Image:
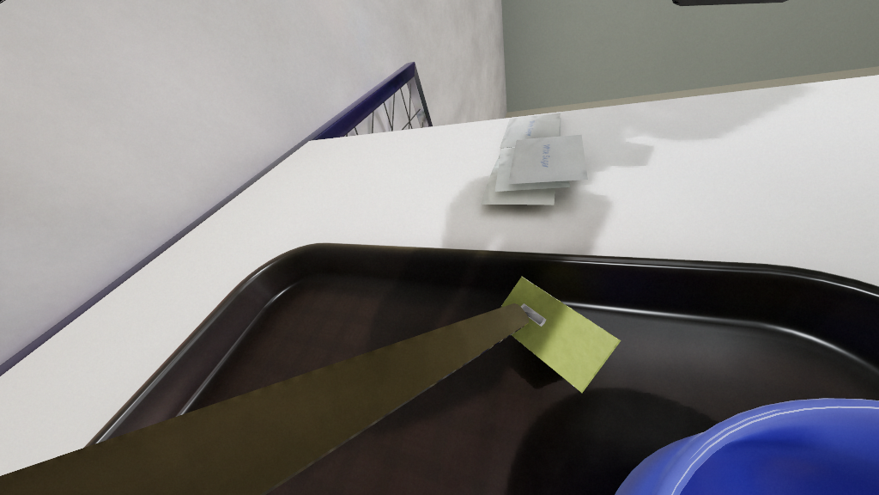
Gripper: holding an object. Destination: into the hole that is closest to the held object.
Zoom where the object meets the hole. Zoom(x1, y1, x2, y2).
zoom(470, 240, 570, 340)
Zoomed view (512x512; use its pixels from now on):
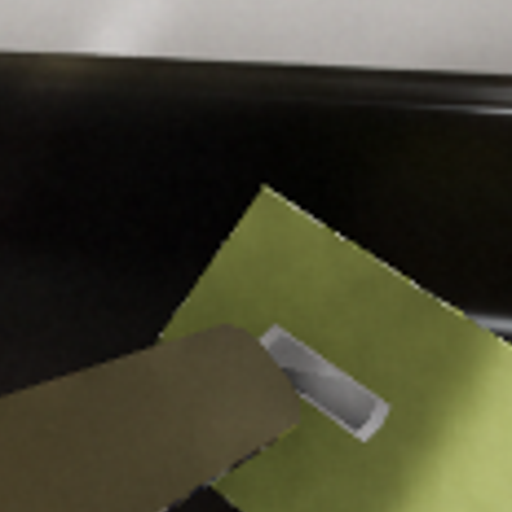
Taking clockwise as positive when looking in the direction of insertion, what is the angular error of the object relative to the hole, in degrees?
19°
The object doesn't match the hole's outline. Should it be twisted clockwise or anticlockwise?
anticlockwise
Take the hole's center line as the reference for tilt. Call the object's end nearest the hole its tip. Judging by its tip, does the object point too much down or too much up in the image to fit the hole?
up
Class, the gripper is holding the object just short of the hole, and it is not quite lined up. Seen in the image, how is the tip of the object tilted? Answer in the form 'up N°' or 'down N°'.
up 10°
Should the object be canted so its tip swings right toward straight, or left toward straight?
Left
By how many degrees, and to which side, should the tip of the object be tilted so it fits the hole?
4° to the left
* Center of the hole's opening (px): [318, 381]
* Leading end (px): [267, 371]
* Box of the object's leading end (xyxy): [226, 322, 310, 421]
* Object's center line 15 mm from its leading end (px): [166, 419]
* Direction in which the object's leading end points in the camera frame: [0.55, 0.08, 0.83]
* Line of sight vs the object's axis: 18°
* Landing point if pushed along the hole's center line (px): [317, 380]
